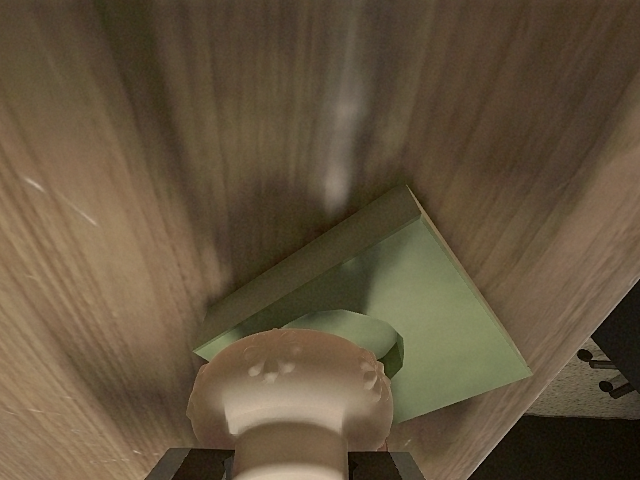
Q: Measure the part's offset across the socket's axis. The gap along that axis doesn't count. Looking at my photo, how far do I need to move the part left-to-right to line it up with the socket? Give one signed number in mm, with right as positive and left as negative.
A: +13 mm
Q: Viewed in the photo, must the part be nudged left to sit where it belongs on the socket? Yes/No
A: No
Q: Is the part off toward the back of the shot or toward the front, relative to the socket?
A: Toward the front
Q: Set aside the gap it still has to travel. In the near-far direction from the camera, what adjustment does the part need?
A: Move it farther from the camera.
